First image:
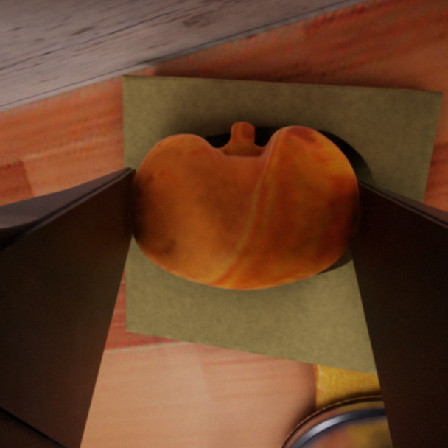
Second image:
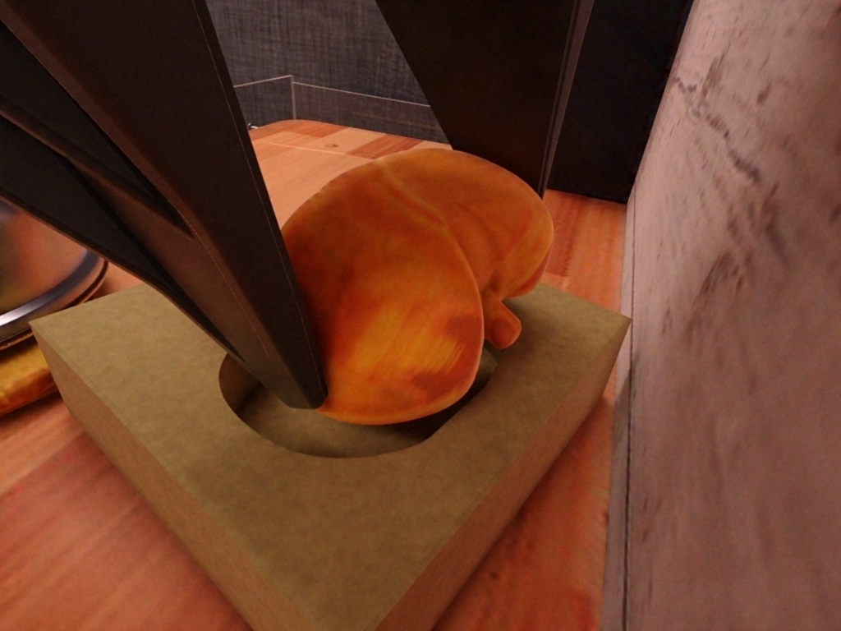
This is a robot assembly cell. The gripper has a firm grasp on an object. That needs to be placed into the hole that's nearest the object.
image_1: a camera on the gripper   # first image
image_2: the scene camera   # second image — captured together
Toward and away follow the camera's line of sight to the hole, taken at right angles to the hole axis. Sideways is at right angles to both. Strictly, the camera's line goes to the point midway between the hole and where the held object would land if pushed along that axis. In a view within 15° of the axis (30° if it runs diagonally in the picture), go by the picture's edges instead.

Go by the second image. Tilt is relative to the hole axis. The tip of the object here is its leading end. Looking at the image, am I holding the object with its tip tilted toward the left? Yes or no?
No
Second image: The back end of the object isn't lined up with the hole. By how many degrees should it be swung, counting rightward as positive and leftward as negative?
+5°
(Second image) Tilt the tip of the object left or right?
Left
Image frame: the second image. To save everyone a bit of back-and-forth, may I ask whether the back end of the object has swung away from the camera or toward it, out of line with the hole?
Toward
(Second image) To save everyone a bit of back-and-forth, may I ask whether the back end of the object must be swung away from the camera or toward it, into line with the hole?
Away
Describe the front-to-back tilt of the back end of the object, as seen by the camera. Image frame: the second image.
Leaning toward the camera
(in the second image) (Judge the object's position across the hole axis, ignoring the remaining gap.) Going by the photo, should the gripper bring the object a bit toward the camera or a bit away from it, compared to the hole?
A bit toward the camera, 3.4 mm.
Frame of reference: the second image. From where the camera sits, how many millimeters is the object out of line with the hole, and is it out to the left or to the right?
5.9 mm, to the right
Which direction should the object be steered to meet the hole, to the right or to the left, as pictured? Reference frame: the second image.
It should be steered to the left.
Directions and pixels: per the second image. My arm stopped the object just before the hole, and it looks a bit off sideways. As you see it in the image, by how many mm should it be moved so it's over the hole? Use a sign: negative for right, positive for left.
+5.9 mm
